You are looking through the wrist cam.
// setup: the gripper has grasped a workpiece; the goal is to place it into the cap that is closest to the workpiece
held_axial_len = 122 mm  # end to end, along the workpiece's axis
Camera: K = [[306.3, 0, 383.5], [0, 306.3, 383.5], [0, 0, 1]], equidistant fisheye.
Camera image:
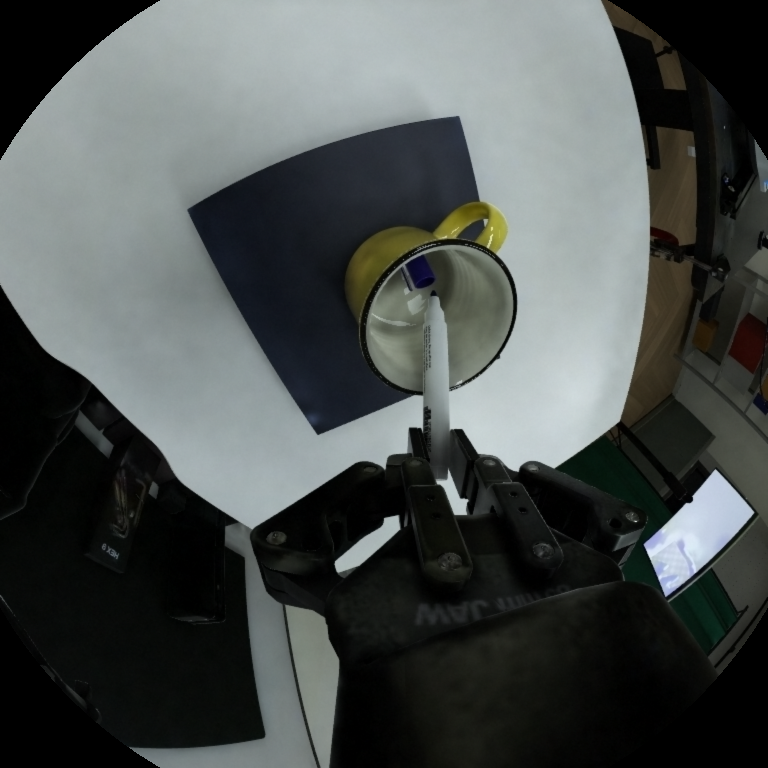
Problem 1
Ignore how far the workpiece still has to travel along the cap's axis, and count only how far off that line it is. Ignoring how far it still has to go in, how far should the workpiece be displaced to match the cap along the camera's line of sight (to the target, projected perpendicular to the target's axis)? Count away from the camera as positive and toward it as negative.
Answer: -4.6 mm
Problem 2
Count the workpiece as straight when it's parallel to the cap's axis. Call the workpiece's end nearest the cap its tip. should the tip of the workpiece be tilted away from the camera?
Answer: no
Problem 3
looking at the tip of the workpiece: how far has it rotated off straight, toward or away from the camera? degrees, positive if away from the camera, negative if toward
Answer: +19.3°
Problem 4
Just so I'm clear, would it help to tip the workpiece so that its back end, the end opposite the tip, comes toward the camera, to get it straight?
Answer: No
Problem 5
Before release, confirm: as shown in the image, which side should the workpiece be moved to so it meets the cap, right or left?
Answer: Left
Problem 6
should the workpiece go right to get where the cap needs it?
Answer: no
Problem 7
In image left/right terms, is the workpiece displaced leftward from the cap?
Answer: No
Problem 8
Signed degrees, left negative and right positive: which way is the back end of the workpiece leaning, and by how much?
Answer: -17.1°
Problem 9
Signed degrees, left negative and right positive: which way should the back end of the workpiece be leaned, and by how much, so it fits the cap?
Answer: +17.1°
